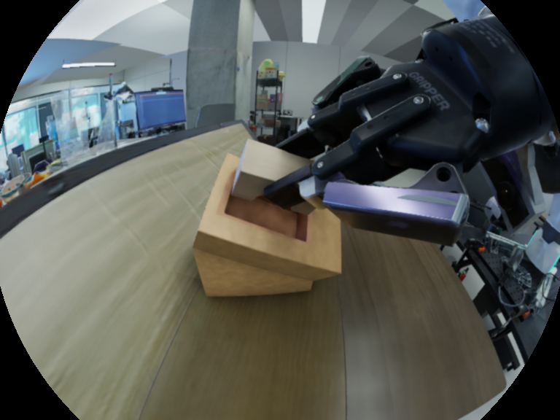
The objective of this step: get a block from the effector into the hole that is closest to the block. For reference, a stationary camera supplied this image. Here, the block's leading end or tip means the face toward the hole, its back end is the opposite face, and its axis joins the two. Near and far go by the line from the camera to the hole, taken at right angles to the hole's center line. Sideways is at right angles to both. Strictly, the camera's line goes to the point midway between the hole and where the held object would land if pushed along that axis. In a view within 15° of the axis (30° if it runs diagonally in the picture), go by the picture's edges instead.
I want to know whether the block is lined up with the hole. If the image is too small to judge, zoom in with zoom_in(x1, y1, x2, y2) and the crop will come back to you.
zoom_in(190, 120, 370, 300)
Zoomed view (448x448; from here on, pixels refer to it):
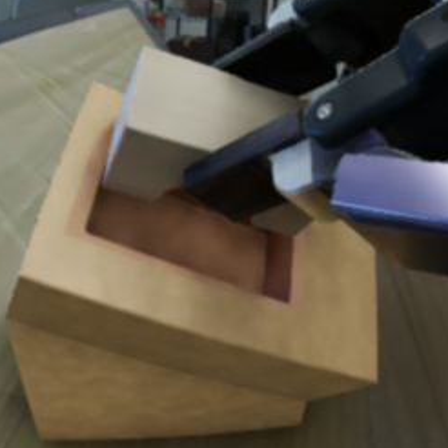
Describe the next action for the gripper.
Swing the block's back end 4 deg right and 4 deg to the far side, pivoting on its leading end. Turn it 5 deg clockwise, as seen from its back end. Shift the block 8.9 mm right and 10.4 mm to the near side. Then push it straight in.
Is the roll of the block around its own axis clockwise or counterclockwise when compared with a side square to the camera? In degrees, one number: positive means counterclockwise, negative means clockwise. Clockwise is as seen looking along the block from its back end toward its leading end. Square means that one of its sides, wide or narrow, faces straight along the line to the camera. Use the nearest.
+24
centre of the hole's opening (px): x=202, y=221
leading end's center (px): x=207, y=173
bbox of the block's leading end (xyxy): [100, 110, 295, 238]
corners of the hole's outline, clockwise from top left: x=114, y=136, x=294, y=213, x=289, y=304, x=83, y=231
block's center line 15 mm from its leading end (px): x=226, y=146
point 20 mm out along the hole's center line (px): x=235, y=189
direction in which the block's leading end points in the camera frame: [-0.39, 0.44, 0.81]
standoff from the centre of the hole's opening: 5.3 mm
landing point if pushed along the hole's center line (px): x=199, y=182
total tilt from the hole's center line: 6 deg
